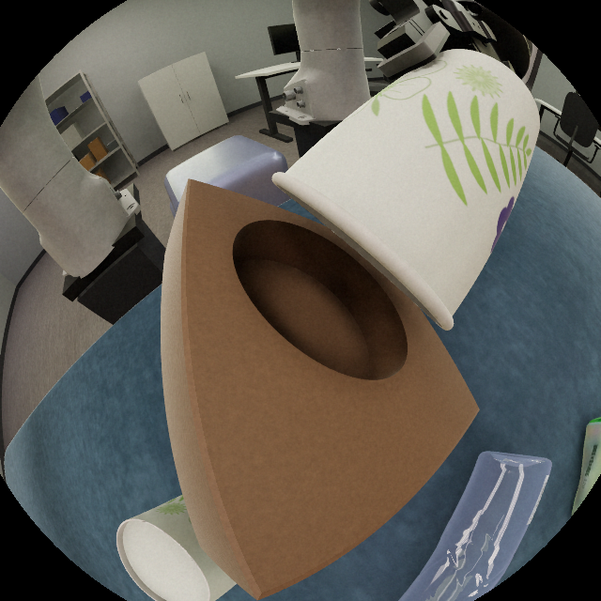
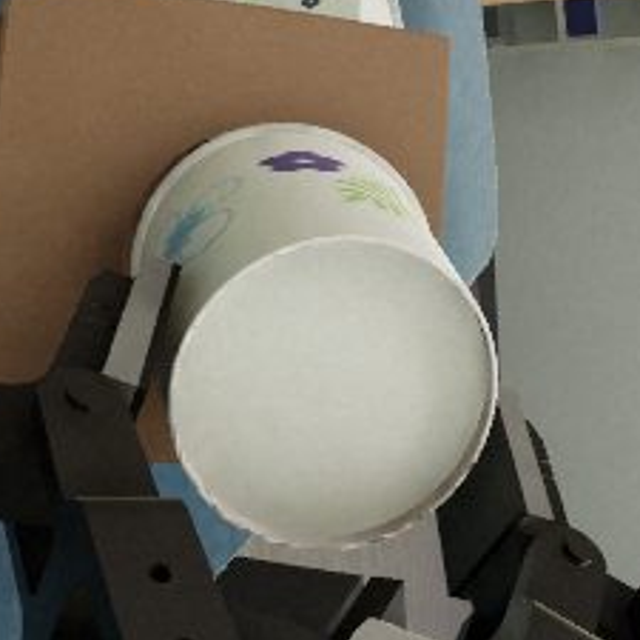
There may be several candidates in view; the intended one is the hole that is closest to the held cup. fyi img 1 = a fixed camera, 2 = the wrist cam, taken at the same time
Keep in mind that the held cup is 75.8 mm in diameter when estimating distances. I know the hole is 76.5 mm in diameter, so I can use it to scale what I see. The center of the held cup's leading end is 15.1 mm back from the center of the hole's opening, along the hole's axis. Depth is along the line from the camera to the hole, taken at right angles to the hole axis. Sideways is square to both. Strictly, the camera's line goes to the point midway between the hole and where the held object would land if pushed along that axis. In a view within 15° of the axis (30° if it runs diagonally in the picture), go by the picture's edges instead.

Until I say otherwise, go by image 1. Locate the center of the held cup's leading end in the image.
[361, 255]

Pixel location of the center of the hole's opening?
[334, 284]

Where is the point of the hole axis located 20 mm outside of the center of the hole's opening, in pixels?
[370, 243]

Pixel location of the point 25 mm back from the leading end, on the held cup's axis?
[406, 199]

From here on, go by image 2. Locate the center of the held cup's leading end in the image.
[283, 273]

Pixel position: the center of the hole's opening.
[265, 271]

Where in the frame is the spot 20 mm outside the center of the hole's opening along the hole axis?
[291, 274]

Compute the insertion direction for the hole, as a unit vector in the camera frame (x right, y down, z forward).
[-0.32, -0.01, 0.95]

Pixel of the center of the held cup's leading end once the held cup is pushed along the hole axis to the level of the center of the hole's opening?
[264, 270]

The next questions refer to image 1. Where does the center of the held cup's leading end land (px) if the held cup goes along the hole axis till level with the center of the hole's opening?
[334, 285]

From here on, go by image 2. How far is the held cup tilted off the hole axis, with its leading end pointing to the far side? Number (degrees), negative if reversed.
12

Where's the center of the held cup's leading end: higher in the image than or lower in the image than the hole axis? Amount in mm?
0.2 mm higher

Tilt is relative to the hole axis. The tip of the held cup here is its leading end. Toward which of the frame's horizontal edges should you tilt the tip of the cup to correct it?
Toward the bottom edge

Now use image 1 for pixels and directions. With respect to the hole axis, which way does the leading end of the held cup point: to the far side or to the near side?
Near side

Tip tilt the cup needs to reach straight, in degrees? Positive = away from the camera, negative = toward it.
+17°
